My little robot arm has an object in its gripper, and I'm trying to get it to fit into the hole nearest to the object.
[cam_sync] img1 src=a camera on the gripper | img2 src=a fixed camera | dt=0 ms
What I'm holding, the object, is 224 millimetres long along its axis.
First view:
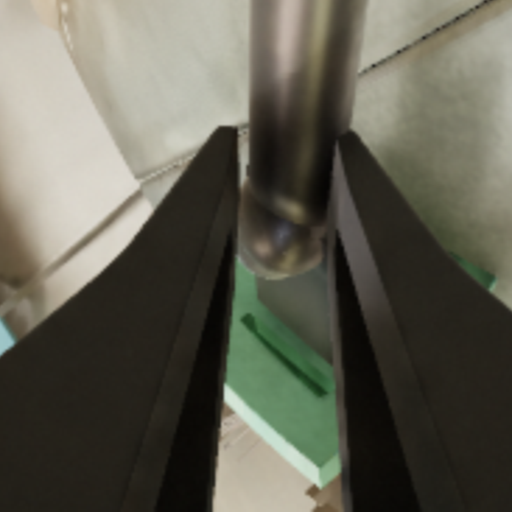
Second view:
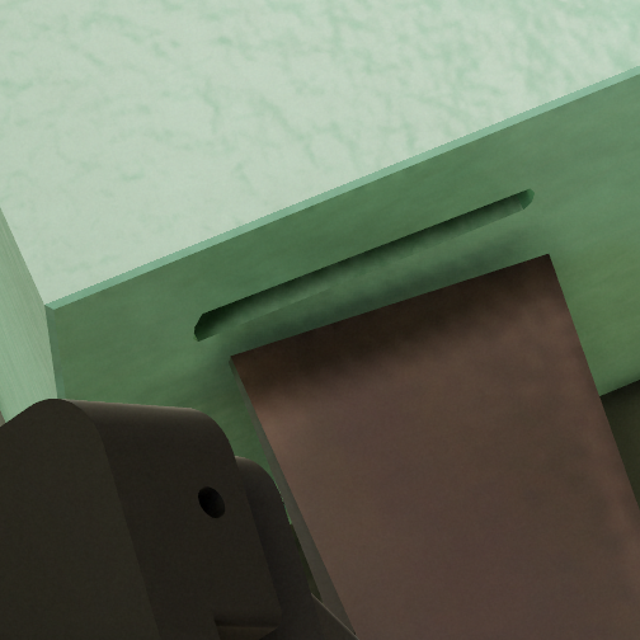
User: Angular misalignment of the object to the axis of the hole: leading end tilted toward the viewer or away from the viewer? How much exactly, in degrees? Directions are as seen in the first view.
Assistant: 1° away

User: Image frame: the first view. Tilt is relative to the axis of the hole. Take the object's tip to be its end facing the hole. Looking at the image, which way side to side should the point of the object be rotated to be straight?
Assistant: Right

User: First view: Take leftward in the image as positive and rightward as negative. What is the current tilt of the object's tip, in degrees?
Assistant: 5°

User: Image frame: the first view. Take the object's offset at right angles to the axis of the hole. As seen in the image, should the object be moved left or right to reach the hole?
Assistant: Left

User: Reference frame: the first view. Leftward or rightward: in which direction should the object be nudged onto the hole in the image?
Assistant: Leftward

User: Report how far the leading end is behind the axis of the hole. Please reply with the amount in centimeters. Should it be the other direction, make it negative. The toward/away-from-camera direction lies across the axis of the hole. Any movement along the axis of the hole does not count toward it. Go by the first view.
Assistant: +0.46

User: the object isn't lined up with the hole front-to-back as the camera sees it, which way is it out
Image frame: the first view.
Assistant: back, away from the camera
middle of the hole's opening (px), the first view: (283, 354)
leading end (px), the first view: (296, 333)
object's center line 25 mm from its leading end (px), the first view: (300, 288)
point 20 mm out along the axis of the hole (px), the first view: (276, 321)
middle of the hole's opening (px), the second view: (364, 261)
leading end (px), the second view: (389, 306)
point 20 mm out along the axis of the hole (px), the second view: (455, 451)
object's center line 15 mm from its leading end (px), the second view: (444, 455)
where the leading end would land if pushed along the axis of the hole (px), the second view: (378, 283)
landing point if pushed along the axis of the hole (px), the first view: (297, 337)
